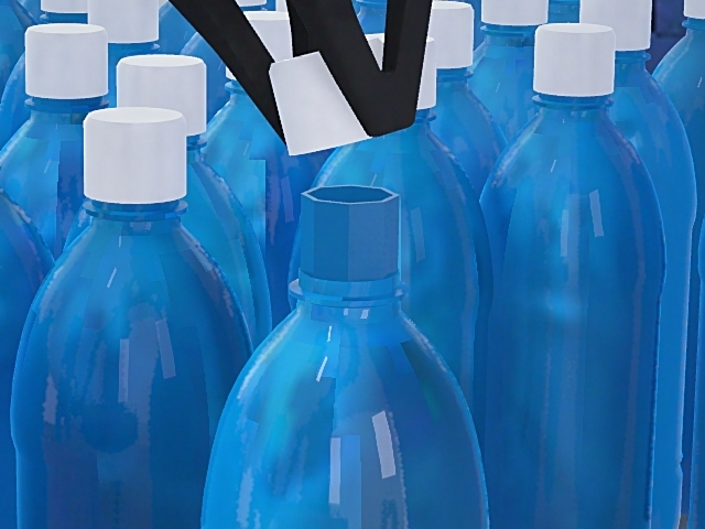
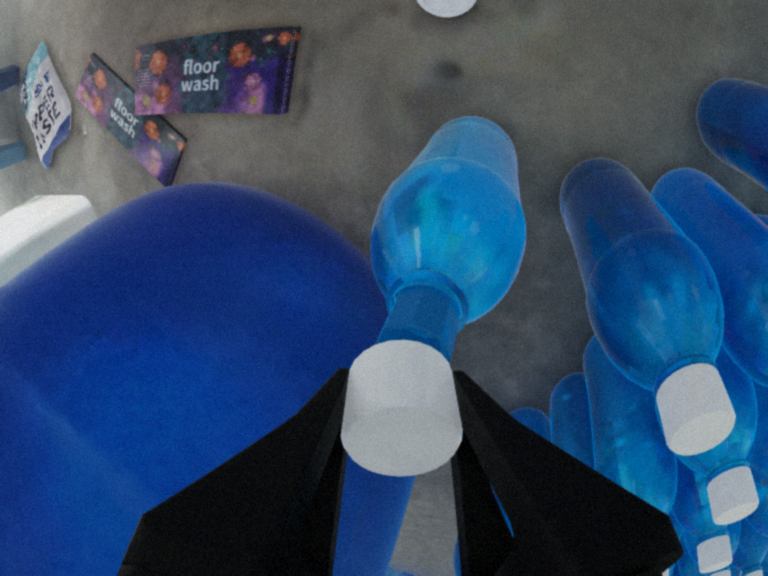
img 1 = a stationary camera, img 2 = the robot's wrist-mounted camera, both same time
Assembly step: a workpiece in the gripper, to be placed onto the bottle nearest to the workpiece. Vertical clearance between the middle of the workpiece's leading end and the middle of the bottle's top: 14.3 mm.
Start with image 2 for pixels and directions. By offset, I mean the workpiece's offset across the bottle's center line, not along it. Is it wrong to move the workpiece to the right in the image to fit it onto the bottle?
No

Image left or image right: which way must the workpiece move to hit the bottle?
Image right

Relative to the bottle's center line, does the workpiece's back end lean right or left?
Right

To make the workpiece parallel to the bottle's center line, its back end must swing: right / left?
Left

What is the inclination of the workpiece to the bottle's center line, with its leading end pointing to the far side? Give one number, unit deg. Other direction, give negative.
9

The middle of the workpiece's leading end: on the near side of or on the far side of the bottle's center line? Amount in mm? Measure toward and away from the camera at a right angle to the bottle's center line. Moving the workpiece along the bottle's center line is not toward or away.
Near side, 1.7 mm
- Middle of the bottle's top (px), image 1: (350, 194)
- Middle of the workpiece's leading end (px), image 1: (346, 141)
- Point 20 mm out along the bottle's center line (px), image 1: (351, 118)
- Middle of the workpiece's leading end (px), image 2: (400, 381)
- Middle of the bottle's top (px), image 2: (412, 353)
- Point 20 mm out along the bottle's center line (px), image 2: (396, 400)
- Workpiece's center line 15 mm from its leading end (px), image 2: (401, 419)
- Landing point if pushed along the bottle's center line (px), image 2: (411, 349)
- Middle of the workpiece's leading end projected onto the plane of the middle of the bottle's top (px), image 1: (345, 195)
